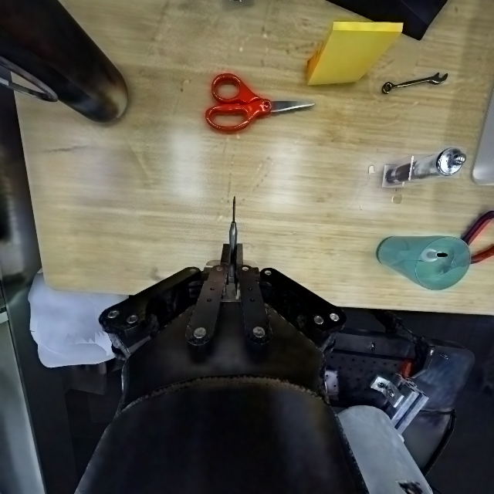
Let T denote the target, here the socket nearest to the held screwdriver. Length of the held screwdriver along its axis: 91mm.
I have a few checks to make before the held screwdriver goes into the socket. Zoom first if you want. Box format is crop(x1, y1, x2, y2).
crop(170, 220, 270, 320)
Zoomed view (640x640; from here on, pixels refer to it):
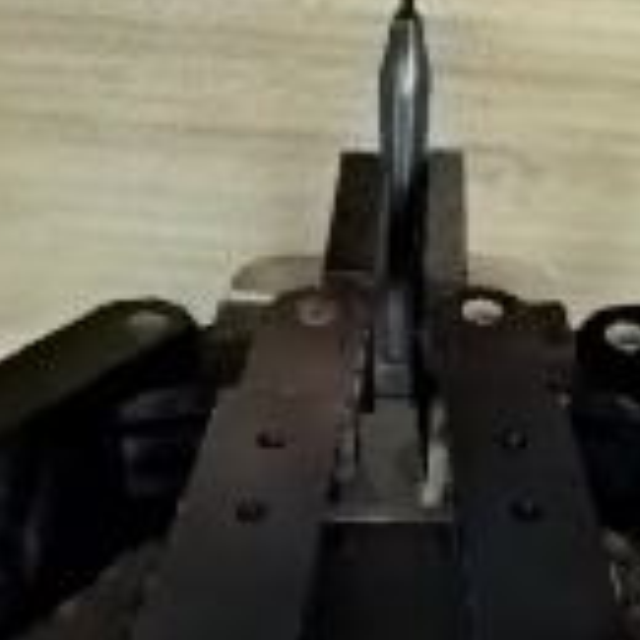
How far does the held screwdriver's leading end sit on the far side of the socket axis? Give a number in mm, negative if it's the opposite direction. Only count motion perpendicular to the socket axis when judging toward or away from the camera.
-7.8
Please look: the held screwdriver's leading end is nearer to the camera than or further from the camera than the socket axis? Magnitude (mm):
Nearer, 7.8 mm
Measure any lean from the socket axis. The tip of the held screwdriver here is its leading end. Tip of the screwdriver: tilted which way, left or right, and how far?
8° to the left
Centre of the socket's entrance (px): (434, 457)
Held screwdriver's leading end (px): (396, 385)
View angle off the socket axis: 45°
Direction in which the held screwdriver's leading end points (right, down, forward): [-0.07, 0.86, 0.50]
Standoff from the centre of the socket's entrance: 26.1 mm
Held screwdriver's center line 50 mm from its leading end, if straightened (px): (355, 130)
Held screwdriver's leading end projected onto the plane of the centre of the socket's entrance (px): (413, 492)
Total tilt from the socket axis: 8°
